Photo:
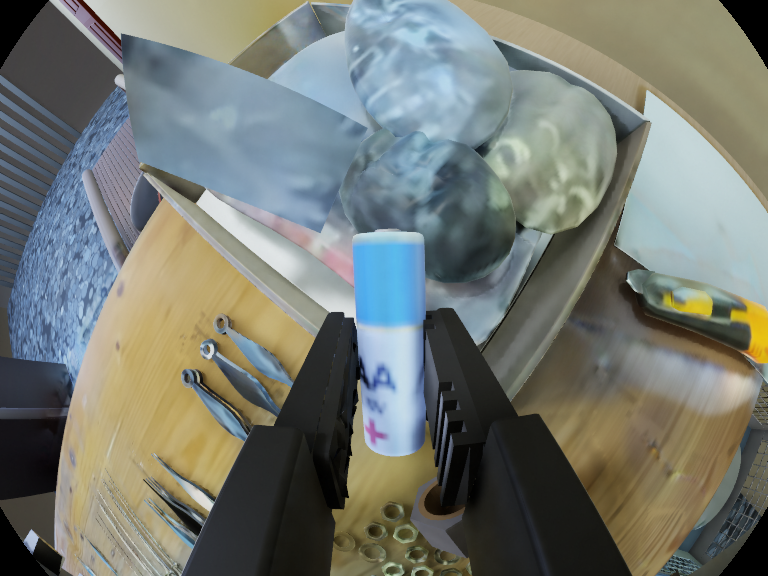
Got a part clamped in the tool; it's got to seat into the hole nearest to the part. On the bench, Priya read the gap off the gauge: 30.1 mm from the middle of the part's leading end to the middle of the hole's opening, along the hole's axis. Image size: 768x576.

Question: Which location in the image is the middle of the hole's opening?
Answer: x=450, y=494
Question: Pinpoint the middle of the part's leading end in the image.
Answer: x=395, y=441
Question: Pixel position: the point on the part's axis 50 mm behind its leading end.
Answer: x=388, y=234
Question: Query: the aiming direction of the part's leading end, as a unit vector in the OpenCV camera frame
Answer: [0.04, 0.99, 0.13]
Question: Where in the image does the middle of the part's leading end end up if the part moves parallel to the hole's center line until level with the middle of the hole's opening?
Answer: x=443, y=512
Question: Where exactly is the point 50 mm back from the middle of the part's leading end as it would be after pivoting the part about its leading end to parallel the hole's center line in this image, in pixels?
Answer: x=292, y=264
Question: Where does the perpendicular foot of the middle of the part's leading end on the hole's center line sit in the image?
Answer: x=405, y=424
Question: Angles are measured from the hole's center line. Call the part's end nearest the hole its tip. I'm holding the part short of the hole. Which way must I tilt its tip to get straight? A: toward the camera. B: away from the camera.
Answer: A
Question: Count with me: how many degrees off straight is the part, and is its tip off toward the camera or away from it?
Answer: 13 degrees, away from the camera.
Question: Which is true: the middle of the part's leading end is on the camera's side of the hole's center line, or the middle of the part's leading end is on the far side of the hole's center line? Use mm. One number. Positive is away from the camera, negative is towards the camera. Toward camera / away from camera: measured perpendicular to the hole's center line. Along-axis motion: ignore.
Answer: -5.9
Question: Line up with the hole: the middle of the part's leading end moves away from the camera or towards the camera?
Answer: away
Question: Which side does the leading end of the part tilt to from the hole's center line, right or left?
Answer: left
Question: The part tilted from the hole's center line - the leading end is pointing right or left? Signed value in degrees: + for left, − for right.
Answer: 24
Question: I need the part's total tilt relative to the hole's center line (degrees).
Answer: 27°
